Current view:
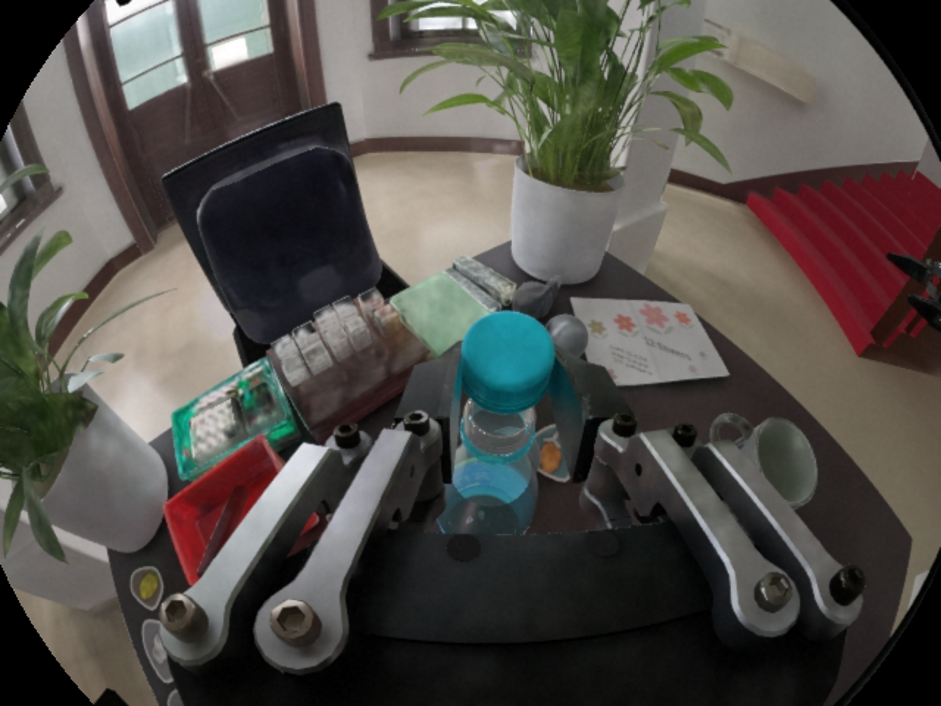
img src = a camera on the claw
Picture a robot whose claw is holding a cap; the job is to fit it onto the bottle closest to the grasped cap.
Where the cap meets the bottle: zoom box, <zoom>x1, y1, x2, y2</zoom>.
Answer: <zoom>430, 320, 610, 500</zoom>
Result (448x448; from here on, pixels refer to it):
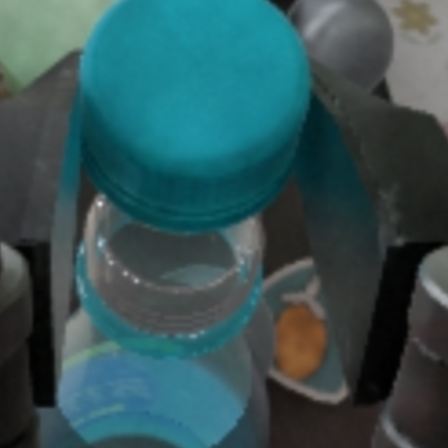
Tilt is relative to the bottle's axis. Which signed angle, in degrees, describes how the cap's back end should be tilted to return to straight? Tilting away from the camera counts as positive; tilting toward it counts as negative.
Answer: +9°
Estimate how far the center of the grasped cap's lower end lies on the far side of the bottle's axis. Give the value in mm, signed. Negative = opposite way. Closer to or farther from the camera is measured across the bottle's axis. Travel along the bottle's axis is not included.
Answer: 11.1
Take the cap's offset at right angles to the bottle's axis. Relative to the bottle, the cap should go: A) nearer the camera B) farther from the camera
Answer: A
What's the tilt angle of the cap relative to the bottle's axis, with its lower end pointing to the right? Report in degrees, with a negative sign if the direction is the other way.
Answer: 0
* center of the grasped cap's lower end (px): [188, 128]
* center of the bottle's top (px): [177, 221]
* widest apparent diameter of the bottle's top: 168 px
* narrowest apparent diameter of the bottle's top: 146 px
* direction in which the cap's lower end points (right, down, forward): [0.02, 0.50, 0.86]
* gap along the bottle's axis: 7.4 mm
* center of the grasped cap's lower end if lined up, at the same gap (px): [181, 194]
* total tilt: 9°
